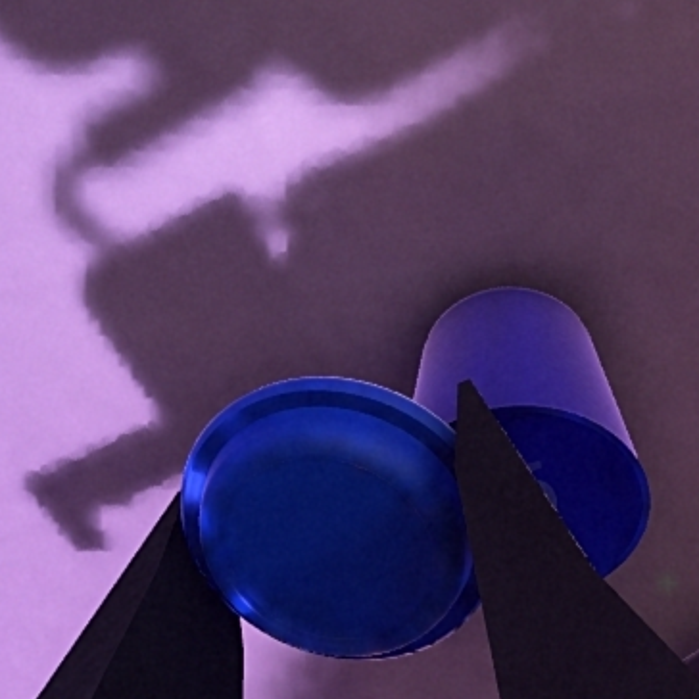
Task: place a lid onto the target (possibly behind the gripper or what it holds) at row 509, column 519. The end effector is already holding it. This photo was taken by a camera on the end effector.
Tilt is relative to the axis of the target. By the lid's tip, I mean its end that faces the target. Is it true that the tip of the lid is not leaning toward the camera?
Yes
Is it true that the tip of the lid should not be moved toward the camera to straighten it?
No
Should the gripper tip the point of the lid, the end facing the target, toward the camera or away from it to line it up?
Toward the camera
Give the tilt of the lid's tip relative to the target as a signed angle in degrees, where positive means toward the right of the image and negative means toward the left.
+7°
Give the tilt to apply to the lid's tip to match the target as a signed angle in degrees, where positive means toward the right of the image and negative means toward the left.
-7°
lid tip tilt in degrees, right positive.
7
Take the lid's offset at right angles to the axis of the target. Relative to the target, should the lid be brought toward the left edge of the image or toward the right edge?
It should be brought toward the right edge.
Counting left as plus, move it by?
-21 mm
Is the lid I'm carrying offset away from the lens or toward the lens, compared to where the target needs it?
It's offset toward the lens.
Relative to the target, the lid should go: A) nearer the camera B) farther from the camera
B
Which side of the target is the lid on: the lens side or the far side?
the lens side
